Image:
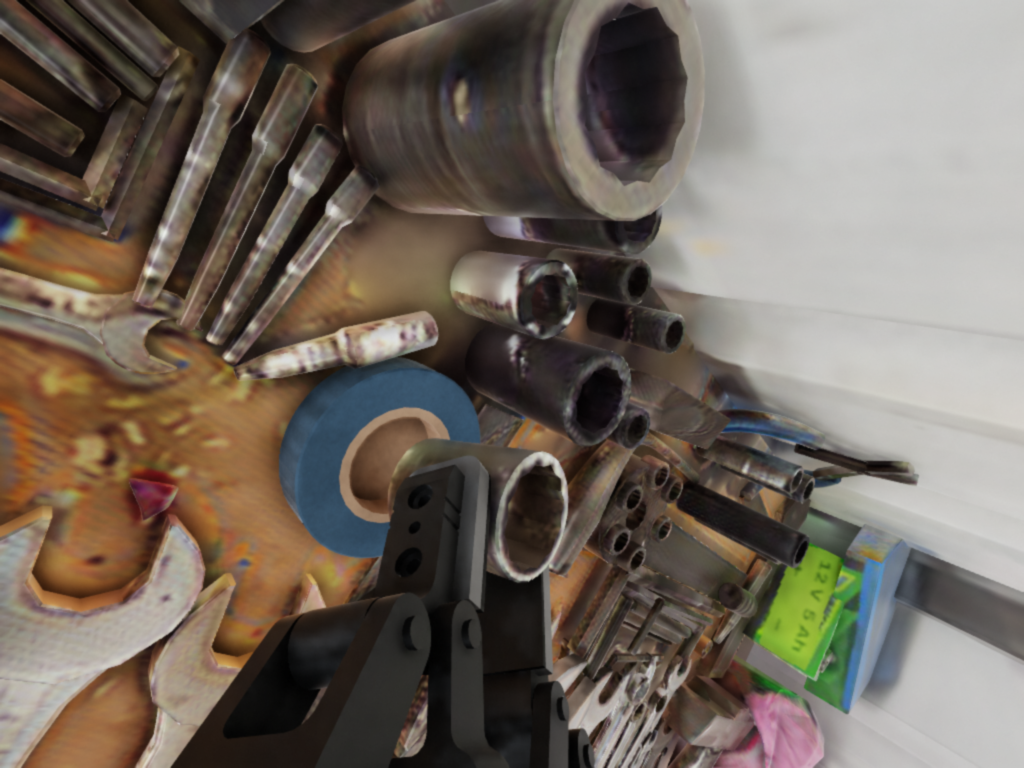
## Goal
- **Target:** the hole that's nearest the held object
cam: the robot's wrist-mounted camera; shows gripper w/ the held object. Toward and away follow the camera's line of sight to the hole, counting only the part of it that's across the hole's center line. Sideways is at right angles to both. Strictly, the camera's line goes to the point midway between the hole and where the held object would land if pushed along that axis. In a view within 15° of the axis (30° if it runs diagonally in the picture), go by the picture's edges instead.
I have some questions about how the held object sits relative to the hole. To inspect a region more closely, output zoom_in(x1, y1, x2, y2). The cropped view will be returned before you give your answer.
zoom_in(290, 370, 590, 670)
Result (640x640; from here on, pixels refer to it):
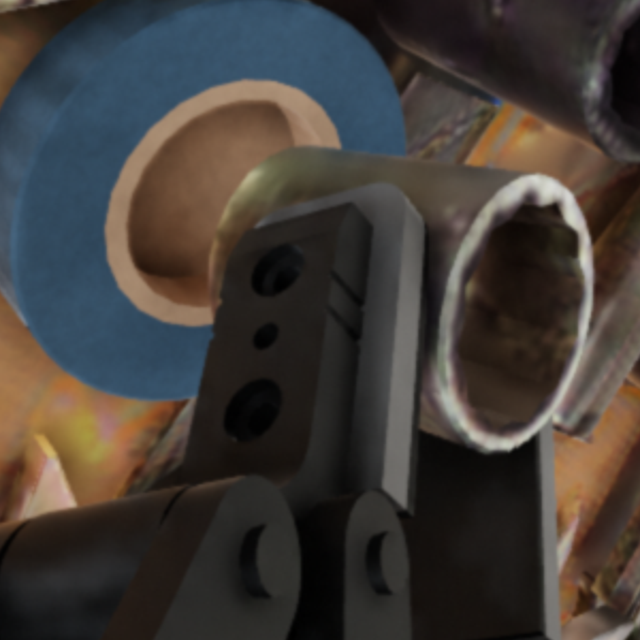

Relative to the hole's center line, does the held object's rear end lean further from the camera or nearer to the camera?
Further

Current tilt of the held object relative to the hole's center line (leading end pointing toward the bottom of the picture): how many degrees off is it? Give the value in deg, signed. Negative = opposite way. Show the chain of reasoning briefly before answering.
Leading end at (294, 255)
30 mm back along its center line: (460, 296)
If it were straight, that would be at (418, 356)
The difference has a component of 73.6 px toward the top of the picture
At about 8.04 px/mm, that's 73.6 / 8.04 = 9.2 mm
Its rear end leans asin(9.2 / 30) = 18° that way, so its leading end points toward the bottom of the picture
Final answer: 18

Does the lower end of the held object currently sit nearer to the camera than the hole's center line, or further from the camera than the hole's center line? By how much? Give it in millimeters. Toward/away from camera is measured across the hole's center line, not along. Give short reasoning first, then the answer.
Leading end at (294, 255), hole at (233, 204)
Gap along the axis ≈ 19.5 mm
Pushed straight in, it lands at (230, 203)
Its miss has a component of 2.8 px nearer to the camera
Scale that way ≈ 5.01 px/mm
Offset = 2.8 / 5.01 = 0.6 mm
Final answer: Nearer, 0.6 mm

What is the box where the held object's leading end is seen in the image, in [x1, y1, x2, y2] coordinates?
[207, 144, 368, 369]

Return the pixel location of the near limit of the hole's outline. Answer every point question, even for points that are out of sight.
(160, 145)

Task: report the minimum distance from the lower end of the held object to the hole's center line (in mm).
0.6 mm
